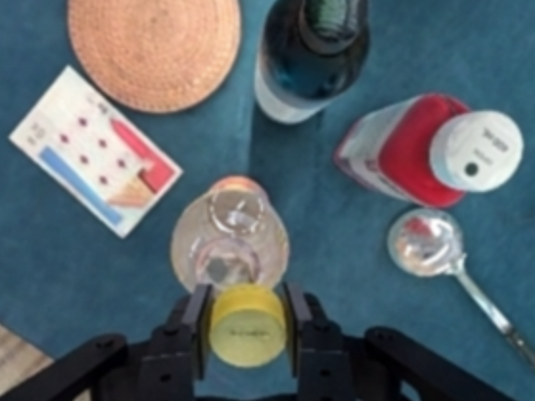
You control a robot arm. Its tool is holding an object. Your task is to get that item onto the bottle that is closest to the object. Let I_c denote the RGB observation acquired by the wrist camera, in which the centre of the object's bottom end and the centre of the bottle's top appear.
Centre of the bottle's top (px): x=225, y=279
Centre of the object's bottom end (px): x=247, y=312
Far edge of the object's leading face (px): x=245, y=339
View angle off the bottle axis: 20°
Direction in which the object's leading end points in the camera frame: [-0.04, -0.43, 0.90]
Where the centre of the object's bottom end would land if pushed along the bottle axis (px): x=247, y=307
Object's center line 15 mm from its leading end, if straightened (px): x=248, y=328

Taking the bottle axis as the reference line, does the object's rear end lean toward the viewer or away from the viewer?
Away

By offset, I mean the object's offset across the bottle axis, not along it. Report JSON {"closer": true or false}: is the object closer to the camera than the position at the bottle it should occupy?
{"closer": false}

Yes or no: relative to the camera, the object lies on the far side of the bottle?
Yes

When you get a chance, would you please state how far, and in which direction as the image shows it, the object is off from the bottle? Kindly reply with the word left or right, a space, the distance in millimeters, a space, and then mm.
right 10.8 mm
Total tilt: 13°
